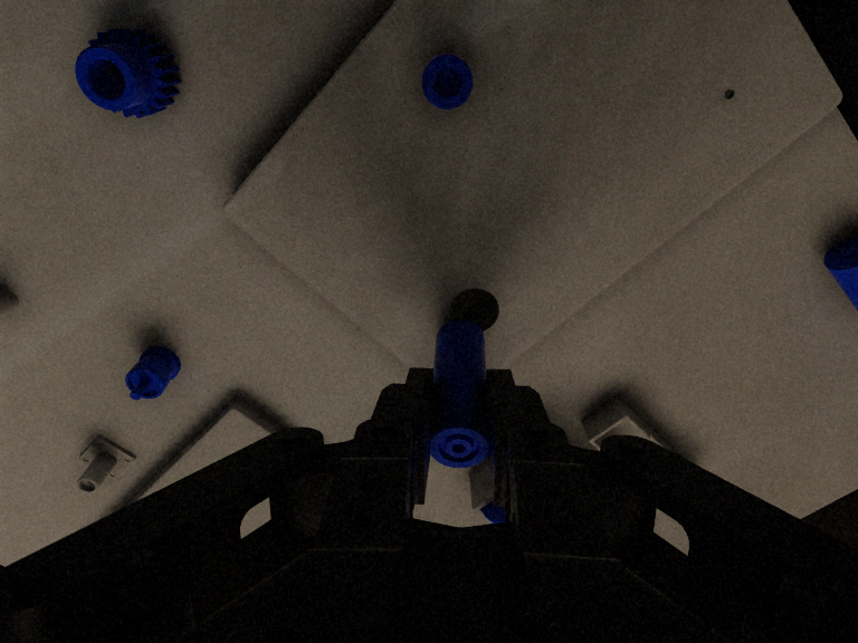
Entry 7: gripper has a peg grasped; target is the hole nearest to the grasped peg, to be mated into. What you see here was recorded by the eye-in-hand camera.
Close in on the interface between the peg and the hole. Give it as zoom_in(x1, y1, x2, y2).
zoom_in(340, 230, 600, 490)
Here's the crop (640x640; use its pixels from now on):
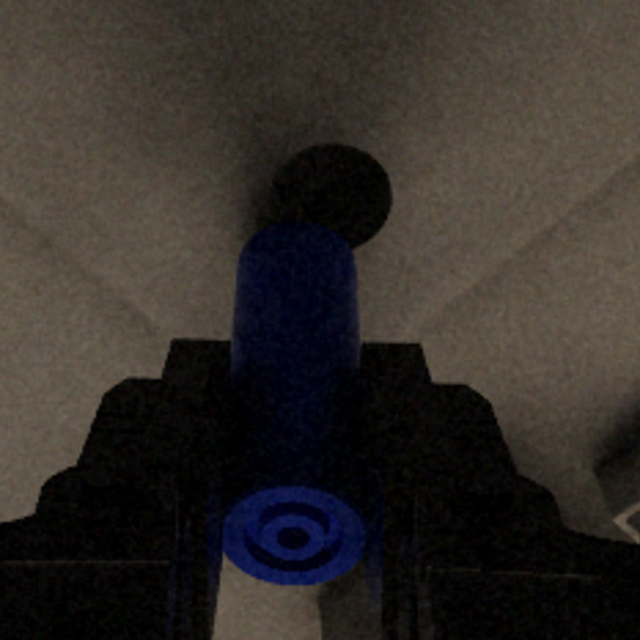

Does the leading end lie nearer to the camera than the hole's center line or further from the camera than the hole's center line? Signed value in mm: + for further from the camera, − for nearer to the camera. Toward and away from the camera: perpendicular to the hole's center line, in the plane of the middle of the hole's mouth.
7.1

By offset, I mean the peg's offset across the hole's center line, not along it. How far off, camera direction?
7.1 mm too far from the camera.

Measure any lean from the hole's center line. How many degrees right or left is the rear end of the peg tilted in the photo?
4° left.

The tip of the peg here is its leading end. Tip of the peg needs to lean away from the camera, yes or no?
Yes

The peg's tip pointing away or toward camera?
toward
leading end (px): [296, 268]
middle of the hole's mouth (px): [330, 200]
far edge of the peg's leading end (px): [303, 315]
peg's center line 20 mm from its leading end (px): [295, 363]
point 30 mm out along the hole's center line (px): [347, 319]
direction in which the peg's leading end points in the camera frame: [0.05, -0.56, 0.82]
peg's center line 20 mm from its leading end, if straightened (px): [304, 351]
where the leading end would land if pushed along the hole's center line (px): [294, 249]
